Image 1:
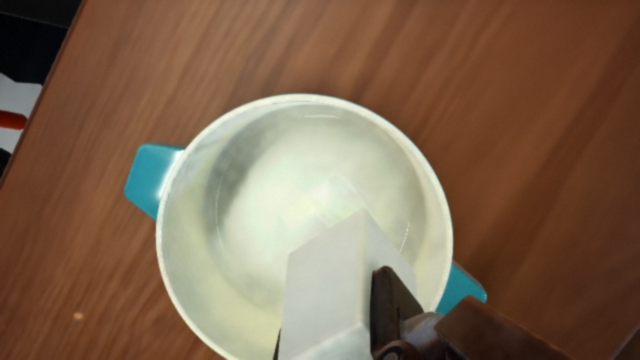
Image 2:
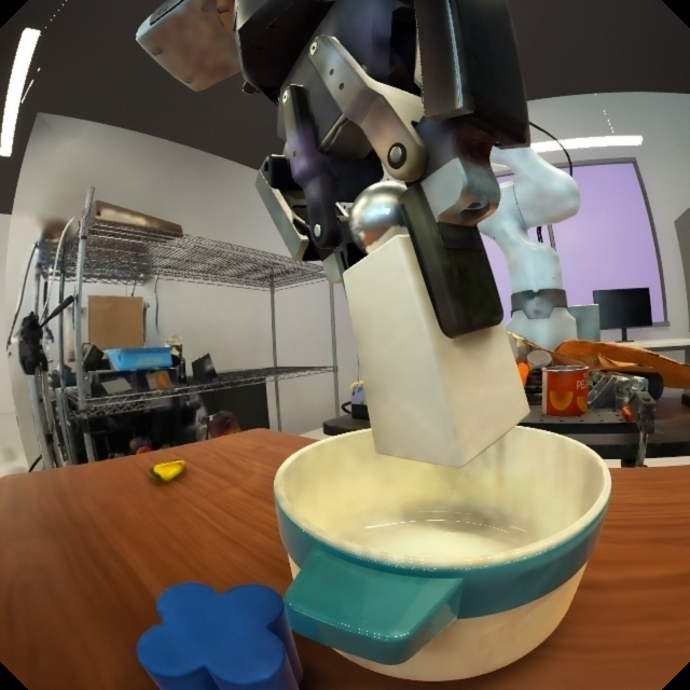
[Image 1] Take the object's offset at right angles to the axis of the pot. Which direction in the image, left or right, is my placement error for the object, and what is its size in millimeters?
Right, 22 mm
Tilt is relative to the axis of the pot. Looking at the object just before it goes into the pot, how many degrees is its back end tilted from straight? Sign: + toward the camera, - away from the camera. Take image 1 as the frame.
-13°
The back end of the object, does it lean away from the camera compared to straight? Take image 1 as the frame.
Yes
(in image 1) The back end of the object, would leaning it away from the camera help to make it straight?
No
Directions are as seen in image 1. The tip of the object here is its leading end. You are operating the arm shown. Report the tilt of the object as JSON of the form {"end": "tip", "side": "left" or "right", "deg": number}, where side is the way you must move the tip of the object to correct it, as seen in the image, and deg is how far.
{"end": "tip", "side": "right", "deg": 3}
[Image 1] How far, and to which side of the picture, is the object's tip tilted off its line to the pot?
3° to the left
